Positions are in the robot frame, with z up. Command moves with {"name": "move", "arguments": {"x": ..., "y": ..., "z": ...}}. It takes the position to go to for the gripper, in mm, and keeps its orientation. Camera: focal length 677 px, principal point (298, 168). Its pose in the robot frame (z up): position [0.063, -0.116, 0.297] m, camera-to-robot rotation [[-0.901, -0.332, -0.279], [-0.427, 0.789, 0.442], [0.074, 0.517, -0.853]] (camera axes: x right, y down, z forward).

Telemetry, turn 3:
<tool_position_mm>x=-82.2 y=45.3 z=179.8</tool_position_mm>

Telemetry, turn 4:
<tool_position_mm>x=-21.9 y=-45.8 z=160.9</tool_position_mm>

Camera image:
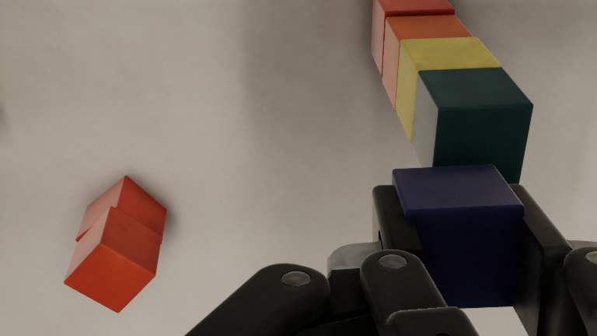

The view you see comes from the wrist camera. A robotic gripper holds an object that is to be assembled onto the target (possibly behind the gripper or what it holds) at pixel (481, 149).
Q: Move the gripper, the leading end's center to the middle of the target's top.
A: {"name": "move", "arguments": {"x": -30.2, "y": -60.1, "z": 145.8}}
